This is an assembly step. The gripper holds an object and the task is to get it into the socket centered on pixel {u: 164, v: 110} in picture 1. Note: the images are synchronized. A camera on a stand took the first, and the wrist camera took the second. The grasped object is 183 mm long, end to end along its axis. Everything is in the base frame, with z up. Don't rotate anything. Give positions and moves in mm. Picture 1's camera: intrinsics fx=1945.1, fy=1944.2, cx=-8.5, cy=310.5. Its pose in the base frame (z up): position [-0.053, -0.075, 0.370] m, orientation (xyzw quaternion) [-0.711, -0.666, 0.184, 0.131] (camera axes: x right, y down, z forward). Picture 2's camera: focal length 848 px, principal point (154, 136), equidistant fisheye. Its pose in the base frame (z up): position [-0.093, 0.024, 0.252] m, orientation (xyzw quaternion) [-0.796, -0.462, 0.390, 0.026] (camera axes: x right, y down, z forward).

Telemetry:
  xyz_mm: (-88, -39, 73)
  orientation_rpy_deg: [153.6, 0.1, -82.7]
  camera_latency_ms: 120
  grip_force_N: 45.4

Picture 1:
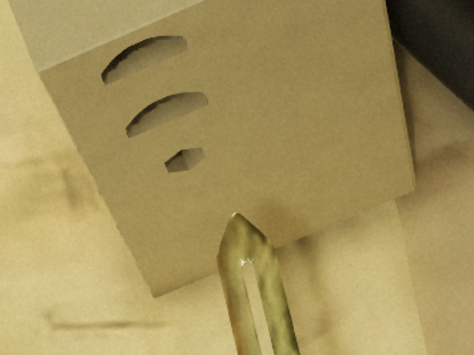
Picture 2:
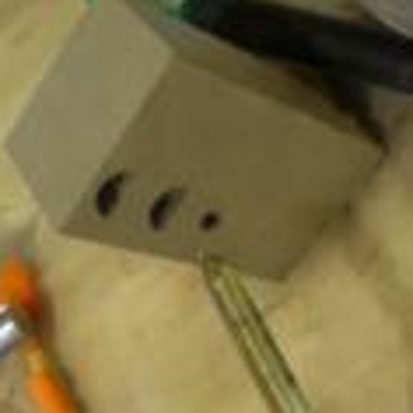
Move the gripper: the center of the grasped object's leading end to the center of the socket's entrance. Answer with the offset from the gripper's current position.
(-26, -10, -8)
